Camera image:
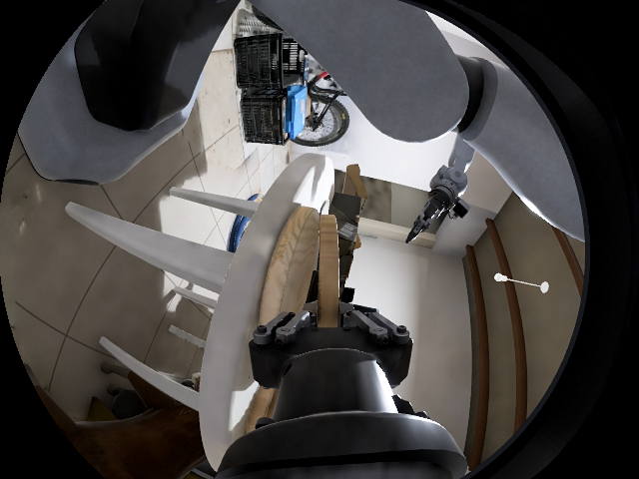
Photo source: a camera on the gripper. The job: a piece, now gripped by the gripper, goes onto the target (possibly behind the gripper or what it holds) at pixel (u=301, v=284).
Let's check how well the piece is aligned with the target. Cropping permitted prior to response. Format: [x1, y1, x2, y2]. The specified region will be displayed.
[170, 159, 490, 479]
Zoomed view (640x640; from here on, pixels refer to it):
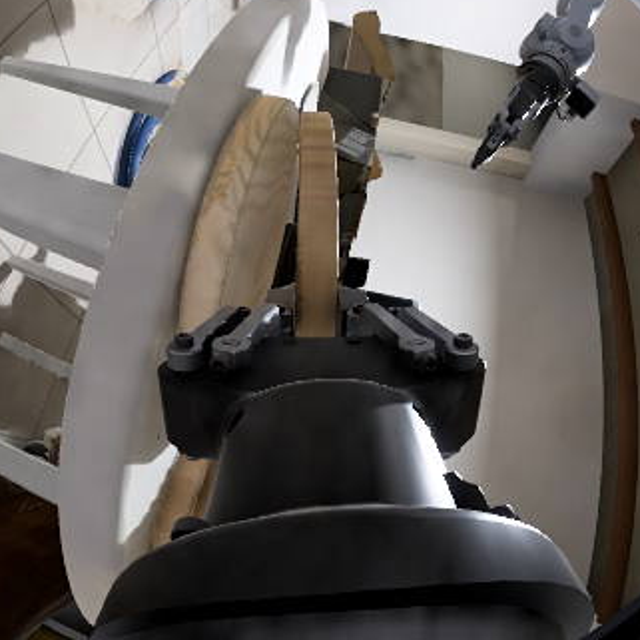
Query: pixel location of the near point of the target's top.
[232, 243]
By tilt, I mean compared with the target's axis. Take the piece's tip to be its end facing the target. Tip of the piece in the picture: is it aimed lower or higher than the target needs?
lower
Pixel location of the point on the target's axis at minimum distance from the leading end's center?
[296, 259]
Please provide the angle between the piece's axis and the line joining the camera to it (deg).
89.7
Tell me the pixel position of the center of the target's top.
[263, 251]
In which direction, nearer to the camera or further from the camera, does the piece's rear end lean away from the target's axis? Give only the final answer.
further
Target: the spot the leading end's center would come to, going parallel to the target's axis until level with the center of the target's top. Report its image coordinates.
[265, 254]
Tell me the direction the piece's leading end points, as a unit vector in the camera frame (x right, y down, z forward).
[-1.00, -0.02, 0.01]
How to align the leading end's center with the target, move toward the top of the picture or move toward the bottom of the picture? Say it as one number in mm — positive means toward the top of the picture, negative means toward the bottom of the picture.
1.4
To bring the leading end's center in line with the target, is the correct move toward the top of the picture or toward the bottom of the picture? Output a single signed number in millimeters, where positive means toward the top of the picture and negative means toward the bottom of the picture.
1.4
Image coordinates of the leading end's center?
[297, 261]
